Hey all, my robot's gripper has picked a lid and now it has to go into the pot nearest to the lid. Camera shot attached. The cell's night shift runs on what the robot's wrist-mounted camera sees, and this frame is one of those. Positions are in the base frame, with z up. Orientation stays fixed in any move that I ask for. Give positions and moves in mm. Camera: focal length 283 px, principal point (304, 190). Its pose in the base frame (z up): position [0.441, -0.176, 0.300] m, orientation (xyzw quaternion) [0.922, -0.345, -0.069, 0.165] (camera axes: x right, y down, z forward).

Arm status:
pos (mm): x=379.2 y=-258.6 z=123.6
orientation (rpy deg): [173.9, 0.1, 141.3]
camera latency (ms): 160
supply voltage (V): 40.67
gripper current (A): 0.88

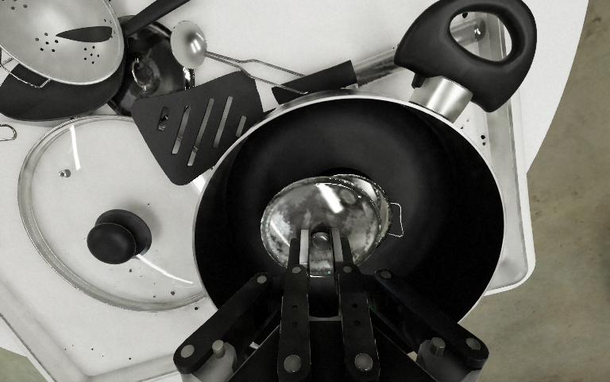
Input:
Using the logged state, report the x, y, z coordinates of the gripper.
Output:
x=379.2 y=-258.6 z=123.6
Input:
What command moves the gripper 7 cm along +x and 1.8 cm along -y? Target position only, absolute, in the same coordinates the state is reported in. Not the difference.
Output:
x=449.2 y=-276.6 z=123.6
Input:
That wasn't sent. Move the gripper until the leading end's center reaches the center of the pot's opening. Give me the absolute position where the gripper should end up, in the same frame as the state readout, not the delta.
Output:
x=378.0 y=-292.3 z=118.7
